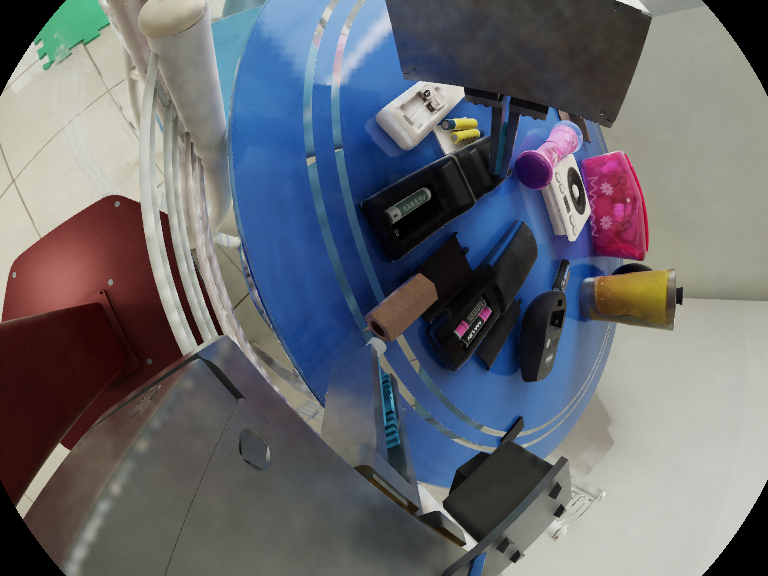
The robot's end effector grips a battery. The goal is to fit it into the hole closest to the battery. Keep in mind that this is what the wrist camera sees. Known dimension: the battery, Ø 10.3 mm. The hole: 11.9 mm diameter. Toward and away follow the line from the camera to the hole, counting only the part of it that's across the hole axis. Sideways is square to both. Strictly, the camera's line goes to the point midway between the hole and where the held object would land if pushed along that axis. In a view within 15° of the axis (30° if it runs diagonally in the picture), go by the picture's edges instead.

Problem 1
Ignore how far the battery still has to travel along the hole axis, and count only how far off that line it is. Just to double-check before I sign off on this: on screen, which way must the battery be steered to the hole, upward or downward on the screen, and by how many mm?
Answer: Upward, 6.7 mm
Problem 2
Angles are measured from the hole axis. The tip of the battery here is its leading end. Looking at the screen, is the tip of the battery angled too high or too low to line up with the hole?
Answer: Too high
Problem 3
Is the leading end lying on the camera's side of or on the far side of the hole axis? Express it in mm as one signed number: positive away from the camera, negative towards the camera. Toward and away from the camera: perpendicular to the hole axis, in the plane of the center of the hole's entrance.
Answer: -4.7
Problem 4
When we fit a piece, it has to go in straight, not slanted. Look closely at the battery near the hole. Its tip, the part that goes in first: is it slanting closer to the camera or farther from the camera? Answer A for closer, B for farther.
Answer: B
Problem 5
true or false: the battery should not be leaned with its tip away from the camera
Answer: true
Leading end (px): (379, 342)
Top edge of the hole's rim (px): (370, 321)
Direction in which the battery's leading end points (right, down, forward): [0.52, -0.58, 0.63]
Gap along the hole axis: 5.9 mm
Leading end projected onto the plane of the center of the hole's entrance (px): (387, 335)
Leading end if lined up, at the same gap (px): (370, 335)
